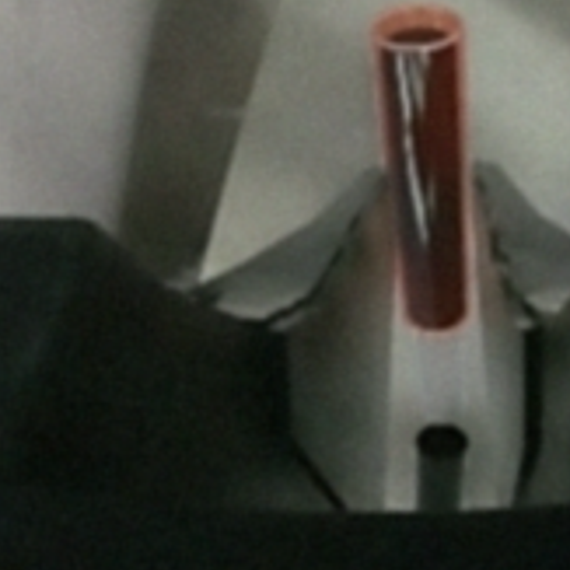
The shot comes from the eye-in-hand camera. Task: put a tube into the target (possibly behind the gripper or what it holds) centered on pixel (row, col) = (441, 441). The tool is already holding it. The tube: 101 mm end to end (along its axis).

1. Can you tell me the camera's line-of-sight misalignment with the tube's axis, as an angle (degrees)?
35

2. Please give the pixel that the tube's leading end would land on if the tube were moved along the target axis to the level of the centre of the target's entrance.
[442, 449]

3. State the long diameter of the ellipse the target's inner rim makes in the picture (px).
47

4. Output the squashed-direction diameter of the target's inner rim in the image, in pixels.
35

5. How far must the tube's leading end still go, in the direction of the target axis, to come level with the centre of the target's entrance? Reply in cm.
1.55 cm

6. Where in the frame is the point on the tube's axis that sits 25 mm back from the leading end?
[439, 342]

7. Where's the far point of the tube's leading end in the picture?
[444, 390]

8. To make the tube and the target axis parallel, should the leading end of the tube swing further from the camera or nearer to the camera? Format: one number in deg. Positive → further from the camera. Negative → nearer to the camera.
-8

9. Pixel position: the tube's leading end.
[444, 408]

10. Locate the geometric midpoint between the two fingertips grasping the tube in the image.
[427, 155]

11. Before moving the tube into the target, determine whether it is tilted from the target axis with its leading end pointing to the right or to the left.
right

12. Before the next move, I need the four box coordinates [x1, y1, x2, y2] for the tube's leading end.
[422, 390, 466, 426]
